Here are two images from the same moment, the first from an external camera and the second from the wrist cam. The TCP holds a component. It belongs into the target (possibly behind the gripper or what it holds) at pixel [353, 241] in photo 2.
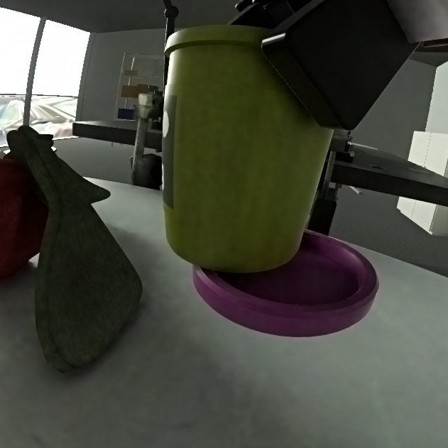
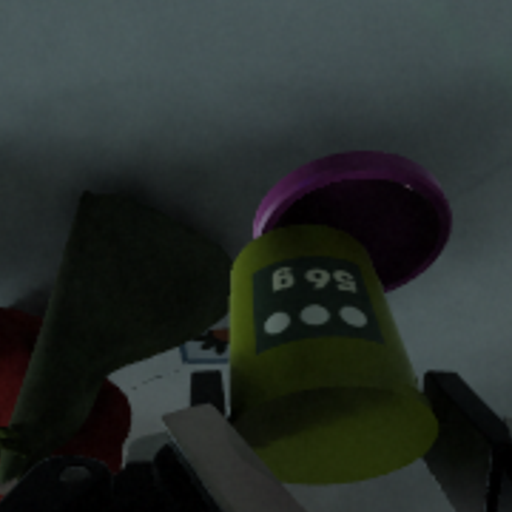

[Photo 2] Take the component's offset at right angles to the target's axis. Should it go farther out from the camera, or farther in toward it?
Farther in toward the camera, 7.0 mm.

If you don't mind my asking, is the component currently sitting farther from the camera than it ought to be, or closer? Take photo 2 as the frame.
farther

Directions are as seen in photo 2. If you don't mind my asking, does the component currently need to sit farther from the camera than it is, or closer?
closer

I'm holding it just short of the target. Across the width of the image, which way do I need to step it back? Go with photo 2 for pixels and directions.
To the right.

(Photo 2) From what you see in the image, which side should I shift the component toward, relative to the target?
The right

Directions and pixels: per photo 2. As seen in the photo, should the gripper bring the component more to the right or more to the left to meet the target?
It should bring it more to the right.
